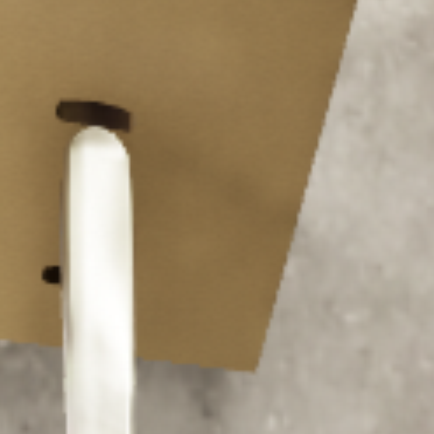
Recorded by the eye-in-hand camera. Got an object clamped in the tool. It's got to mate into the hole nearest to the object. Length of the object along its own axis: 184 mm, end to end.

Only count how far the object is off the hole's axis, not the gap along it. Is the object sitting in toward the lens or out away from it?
in
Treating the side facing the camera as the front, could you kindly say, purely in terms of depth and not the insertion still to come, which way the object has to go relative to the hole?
Toward the back
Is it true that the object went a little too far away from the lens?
No
